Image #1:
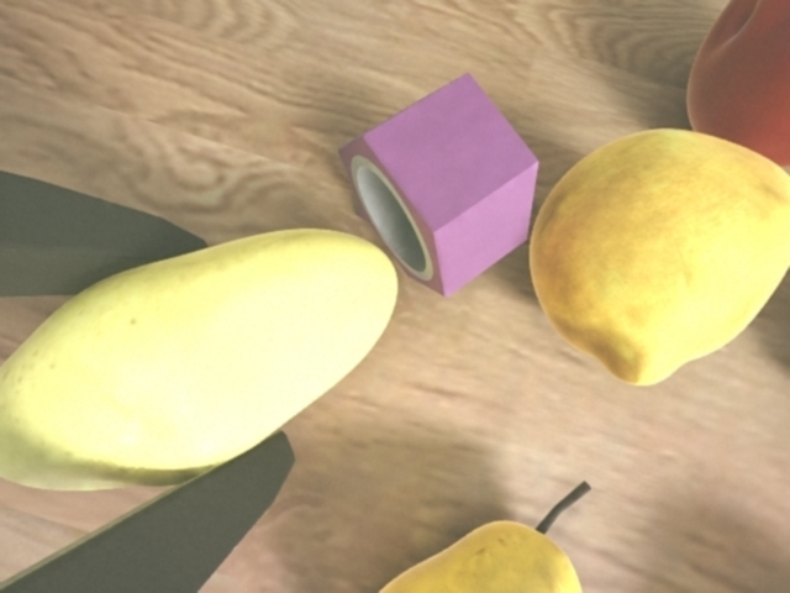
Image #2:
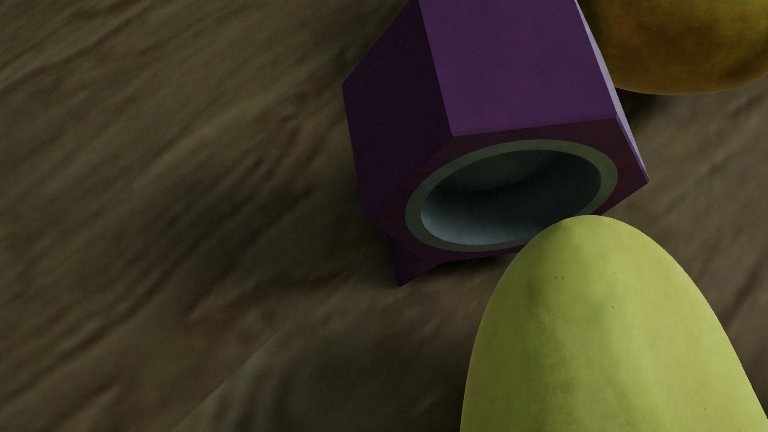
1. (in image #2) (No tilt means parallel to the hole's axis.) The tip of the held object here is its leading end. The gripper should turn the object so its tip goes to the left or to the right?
So the tip goes to the left.
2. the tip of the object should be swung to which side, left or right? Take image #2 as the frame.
left
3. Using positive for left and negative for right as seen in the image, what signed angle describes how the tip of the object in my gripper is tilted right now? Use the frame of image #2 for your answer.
-11.8°
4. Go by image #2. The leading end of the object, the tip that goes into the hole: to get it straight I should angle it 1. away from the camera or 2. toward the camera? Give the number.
1
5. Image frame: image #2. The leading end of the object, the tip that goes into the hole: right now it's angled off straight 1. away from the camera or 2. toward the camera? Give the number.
2
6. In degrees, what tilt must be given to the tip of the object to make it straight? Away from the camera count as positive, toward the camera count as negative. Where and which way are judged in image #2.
+1.8°
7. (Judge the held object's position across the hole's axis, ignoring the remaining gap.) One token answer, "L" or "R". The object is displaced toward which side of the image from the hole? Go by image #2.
R
